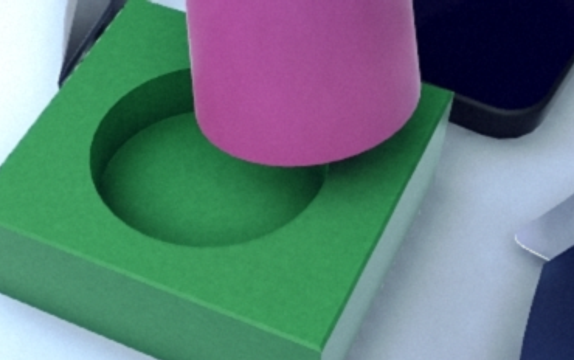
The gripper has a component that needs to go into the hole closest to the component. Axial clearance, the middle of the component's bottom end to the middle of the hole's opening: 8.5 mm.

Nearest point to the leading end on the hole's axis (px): [207, 118]
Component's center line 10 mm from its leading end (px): [300, 46]
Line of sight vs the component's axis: 55 deg
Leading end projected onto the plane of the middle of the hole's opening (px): [303, 128]
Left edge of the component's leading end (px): [195, 107]
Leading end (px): [305, 94]
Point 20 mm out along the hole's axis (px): [204, 69]
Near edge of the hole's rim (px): [204, 247]
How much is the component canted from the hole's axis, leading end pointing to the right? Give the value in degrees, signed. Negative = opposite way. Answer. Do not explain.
7
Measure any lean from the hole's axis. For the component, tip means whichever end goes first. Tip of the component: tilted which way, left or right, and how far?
7° to the right
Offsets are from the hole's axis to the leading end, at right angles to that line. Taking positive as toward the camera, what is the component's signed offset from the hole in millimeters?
-5 mm
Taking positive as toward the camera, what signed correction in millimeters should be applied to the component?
+5 mm
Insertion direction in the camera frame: [0.08, 0.55, 0.83]
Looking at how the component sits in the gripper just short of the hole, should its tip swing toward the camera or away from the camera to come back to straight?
Its tip should swing 10° away from the camera.
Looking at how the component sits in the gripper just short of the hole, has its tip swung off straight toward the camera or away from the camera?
Its tip has swung 10° toward the camera.
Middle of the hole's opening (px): [208, 151]
